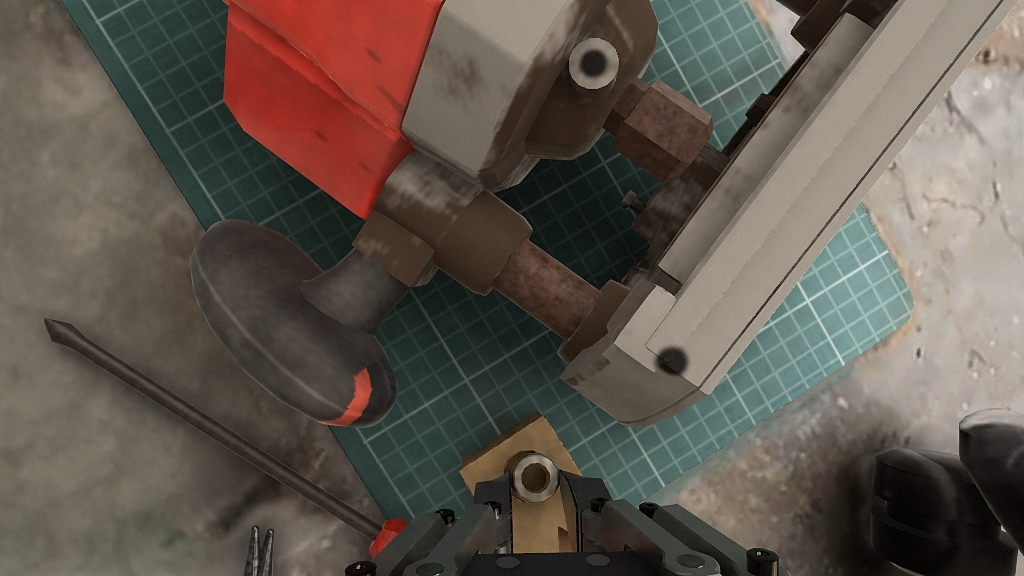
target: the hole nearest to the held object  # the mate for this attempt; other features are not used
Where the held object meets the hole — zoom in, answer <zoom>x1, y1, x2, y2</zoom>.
<zoom>480, 420, 610, 550</zoom>
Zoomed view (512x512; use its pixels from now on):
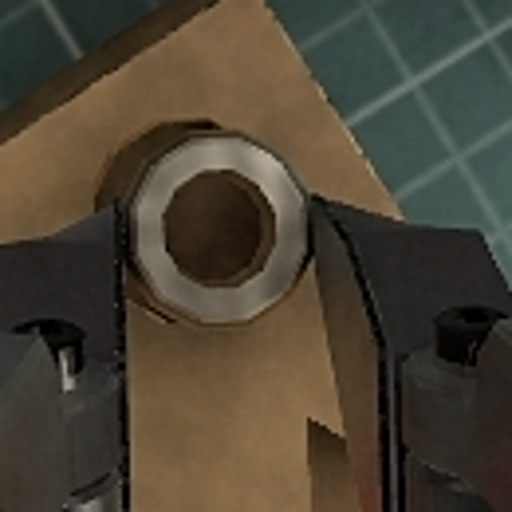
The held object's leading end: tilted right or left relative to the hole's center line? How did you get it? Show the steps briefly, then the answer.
Leading end at x=213, y=228
10 mm back along its center line: x=218, y=228
If it were straight, that would be at x=209, y=227
The difference has a component of 8.7 px right
At about 10.47 px/mm, that's 8.7 / 10.47 = 0.8 mm
Its tail end leans asin(0.8 / 10) = 5° that way, so its leading end points left
Final answer: left
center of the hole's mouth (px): x=185, y=219
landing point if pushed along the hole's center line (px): x=214, y=228
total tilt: 5°
